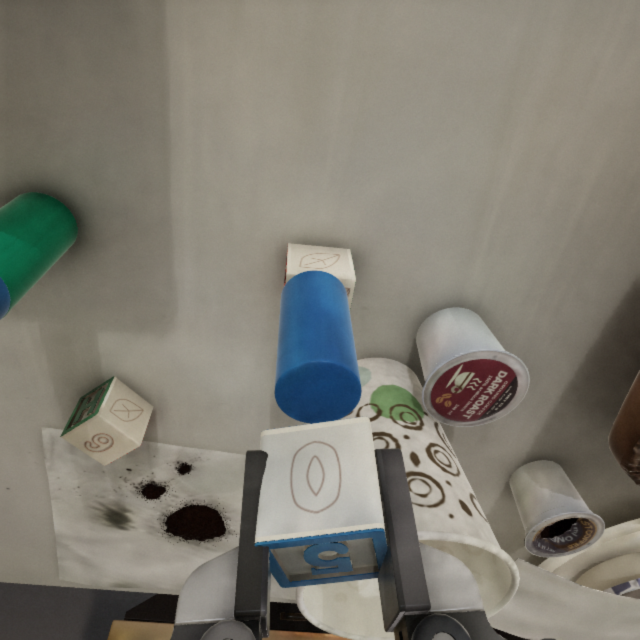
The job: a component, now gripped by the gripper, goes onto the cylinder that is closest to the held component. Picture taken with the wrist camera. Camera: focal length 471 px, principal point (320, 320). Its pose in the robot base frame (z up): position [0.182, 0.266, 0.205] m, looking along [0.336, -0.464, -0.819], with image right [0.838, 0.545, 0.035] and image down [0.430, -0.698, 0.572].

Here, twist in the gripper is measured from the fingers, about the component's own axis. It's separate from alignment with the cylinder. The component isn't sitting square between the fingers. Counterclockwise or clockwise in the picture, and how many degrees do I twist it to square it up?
Clockwise, 12°
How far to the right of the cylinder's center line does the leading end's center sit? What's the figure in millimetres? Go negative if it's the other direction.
1
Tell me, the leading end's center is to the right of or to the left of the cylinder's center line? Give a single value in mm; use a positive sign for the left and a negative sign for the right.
-1
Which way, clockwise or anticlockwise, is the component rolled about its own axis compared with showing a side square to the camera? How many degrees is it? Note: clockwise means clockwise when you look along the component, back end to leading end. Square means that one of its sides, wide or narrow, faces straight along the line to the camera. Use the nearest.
Anticlockwise, 8°
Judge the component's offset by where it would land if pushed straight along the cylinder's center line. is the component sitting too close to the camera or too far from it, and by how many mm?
too close to the camera, 3 mm
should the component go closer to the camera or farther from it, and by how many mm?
farther from the camera, 3 mm
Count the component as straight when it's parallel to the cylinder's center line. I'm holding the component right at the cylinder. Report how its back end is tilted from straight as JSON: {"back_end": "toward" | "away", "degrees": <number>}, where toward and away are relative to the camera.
{"back_end": "away", "degrees": 9}
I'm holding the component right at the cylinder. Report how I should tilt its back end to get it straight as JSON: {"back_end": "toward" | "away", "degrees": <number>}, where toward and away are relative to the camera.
{"back_end": "toward", "degrees": 9}
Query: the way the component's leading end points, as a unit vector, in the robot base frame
[-0.09, 0.12, -0.99]
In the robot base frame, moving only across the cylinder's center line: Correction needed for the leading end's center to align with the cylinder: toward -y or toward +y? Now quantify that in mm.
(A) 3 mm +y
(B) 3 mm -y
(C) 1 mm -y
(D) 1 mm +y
B
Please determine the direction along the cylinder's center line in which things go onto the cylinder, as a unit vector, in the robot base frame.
[0.00, 0.00, -1.00]
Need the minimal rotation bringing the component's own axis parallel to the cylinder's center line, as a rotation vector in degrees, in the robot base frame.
[-7, -5, 0]
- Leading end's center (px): (322, 452)
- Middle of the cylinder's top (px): (318, 394)
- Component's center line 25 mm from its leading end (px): (327, 543)
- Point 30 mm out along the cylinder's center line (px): (321, 469)
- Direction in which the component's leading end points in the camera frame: [-0.04, -0.69, 0.72]
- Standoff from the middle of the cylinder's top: 26 mm
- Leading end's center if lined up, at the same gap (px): (321, 459)
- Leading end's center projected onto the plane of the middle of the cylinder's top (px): (319, 388)
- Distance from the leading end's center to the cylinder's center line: 3 mm
